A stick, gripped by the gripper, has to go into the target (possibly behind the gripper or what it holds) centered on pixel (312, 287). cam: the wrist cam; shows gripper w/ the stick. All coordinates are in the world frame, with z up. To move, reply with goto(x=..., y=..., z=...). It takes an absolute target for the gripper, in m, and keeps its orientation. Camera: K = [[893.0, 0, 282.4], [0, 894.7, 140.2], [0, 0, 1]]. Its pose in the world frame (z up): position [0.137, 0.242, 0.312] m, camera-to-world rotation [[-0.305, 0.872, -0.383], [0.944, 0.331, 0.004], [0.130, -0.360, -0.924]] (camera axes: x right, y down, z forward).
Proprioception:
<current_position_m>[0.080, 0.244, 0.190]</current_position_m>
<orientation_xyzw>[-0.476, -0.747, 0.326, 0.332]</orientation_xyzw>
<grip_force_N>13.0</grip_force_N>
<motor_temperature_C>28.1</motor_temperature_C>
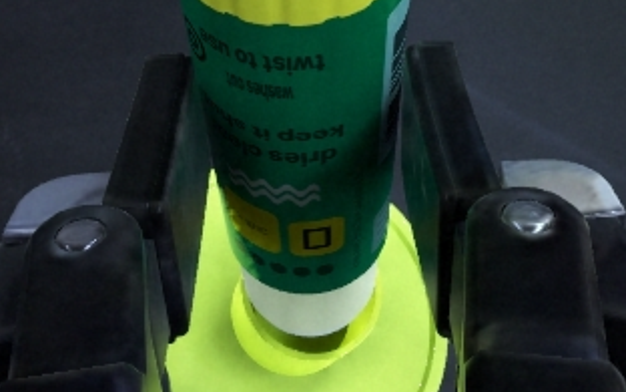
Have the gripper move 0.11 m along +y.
goto(x=0.080, y=0.354, z=0.190)
